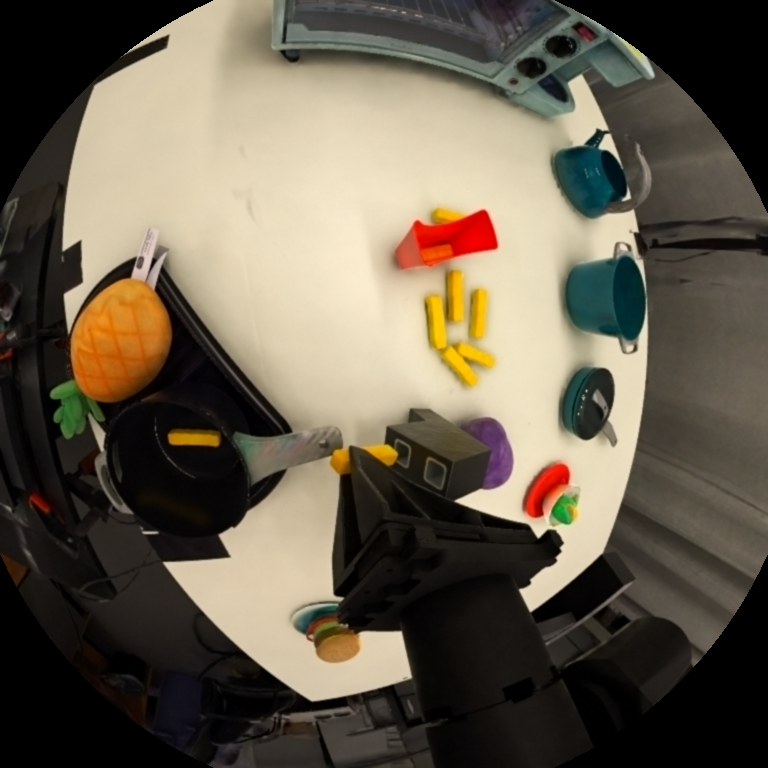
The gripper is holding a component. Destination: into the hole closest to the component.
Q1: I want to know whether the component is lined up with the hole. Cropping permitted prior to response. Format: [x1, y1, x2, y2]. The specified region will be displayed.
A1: [340, 400, 440, 500]
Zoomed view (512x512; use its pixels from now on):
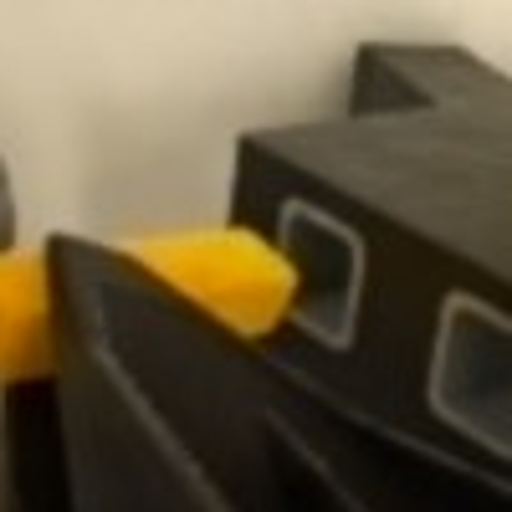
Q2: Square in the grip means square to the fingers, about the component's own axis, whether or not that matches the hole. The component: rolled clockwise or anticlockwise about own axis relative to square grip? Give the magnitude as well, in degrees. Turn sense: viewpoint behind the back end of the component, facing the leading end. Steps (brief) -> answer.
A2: Across its leading end, its midline runs from (252, 309) to (281, 251)
Square in the fingers, that would run from (250, 307) to (283, 253)
So it's rolled about 5° anticlockwise
Final answer: anticlockwise, 5°
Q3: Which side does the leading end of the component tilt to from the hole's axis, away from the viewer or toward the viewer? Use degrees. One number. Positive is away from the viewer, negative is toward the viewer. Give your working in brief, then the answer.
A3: Leading end at (266, 280)
30 mm back along its center line: (115, 304)
If it were straight, that would be at (86, 315)
The difference has a component of 25.6 px toward the viewer
At about 3.77 px/mm, that's 25.6 / 3.77 = 6.8 mm
Its back end leans asin(6.8 / 30) = 13° that way, so its leading end points away from the viewer
Final answer: 13
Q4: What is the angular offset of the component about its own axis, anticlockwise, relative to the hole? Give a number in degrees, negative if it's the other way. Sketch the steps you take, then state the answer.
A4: Across its leading end, its midline runs from (252, 309) to (281, 251)
Matched to the hole, that would run from (258, 313) to (274, 247)
So it's rolled about 15° clockwise
Final answer: -15
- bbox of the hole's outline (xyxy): [278, 206, 357, 341]
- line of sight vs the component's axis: 41°
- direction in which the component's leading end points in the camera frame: [0.67, 0.08, 0.74]
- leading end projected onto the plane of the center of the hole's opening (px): (317, 270)
